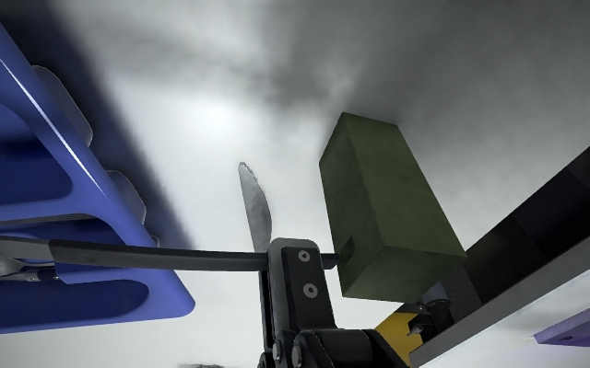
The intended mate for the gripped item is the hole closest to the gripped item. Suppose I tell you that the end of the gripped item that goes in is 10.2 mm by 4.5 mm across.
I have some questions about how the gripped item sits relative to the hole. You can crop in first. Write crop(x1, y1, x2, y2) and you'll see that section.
crop(290, 200, 390, 300)
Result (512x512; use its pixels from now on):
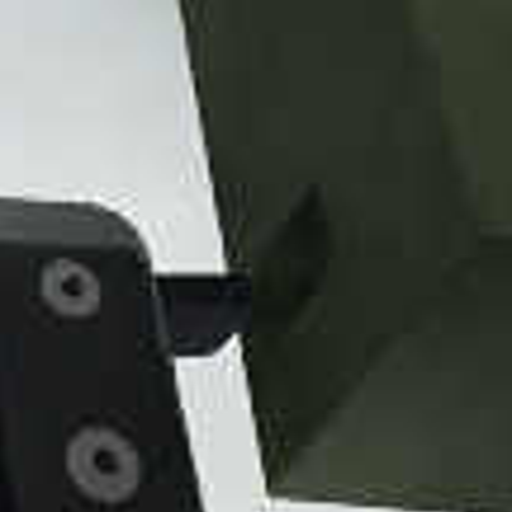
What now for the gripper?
Swing the gripped item's back end 4° toward the top of the picture and 4° further from the camera, pivoting on its leading end. Move the gripped item 5.1 mm toward the top of the picture and 5.2 mm nearer to the camera. Then guide it straight in.
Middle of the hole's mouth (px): [292, 266]
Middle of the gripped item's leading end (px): [239, 317]
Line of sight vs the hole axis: 65°
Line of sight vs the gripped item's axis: 63°
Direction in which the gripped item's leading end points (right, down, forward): [0.94, 0.12, 0.32]
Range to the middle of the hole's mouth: 14.8 cm
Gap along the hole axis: 2.3 mm
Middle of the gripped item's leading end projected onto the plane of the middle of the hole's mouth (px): [262, 320]
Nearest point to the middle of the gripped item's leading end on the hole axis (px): [268, 263]
